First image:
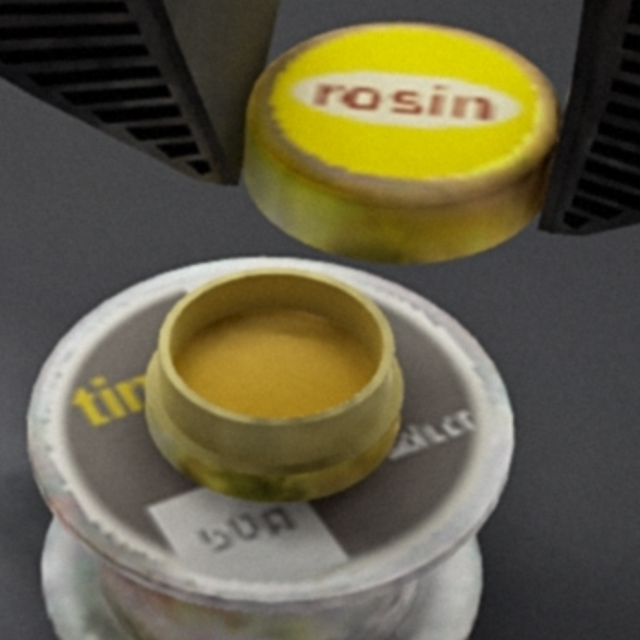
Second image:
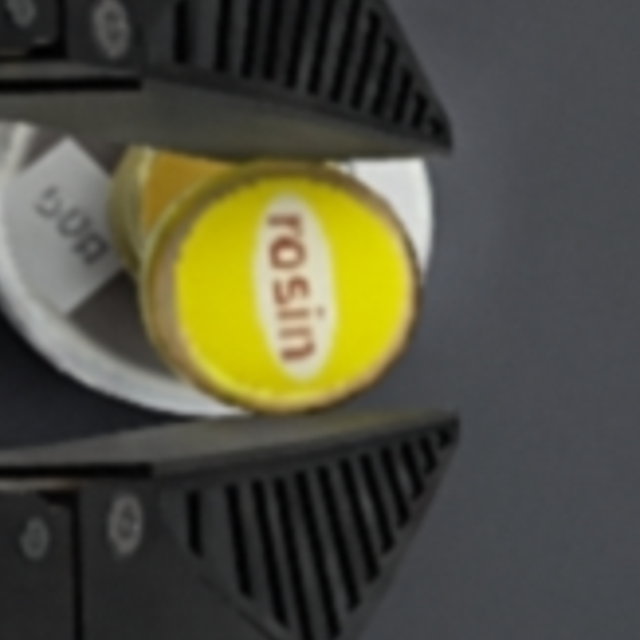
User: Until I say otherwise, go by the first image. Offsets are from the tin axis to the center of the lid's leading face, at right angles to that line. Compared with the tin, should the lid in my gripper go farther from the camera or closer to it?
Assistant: It should go farther from the camera.
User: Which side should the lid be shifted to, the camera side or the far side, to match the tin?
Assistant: The far side, 3 mm.
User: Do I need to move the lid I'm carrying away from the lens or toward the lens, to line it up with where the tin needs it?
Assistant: I need to move it away from the lens.
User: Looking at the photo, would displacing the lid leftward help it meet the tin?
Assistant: Yes
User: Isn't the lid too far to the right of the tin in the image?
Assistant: Yes
